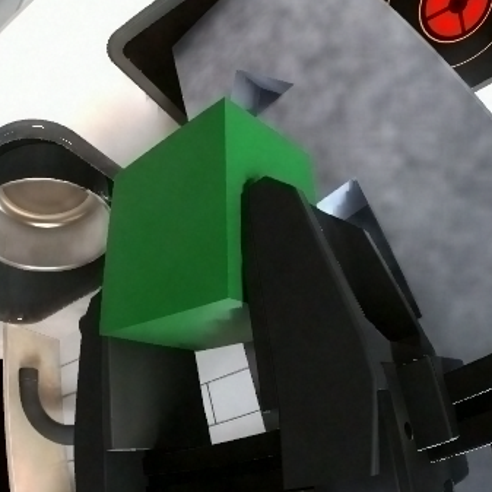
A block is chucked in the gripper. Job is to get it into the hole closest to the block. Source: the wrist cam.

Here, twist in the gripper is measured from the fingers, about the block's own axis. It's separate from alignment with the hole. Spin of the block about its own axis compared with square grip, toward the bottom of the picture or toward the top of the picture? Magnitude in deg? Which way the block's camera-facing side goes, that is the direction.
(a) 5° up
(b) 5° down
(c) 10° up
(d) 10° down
d

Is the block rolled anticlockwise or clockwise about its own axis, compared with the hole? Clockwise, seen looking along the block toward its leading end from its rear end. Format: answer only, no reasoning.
clockwise

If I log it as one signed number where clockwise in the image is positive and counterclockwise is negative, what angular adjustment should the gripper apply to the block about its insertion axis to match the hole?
-15°

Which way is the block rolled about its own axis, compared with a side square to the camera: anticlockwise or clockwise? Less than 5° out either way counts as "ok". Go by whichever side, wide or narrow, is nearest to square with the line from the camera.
anticlockwise

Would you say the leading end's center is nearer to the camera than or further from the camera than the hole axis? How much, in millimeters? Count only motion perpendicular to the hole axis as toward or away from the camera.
2.3 mm further

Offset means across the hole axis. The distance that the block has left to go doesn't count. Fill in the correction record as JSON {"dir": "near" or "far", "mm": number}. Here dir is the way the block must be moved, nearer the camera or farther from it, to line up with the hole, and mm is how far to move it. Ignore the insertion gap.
{"dir": "near", "mm": 2.3}
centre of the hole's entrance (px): (320, 282)
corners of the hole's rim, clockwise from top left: (244, 255), (354, 176), (422, 316), (282, 387)
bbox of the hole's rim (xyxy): [244, 176, 422, 387]
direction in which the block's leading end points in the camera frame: [0.68, 0.31, 0.66]
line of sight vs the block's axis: 45°

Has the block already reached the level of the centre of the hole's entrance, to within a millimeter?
no
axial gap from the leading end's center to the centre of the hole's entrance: 25.6 mm
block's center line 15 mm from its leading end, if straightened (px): (203, 239)
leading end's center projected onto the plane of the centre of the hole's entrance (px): (313, 280)
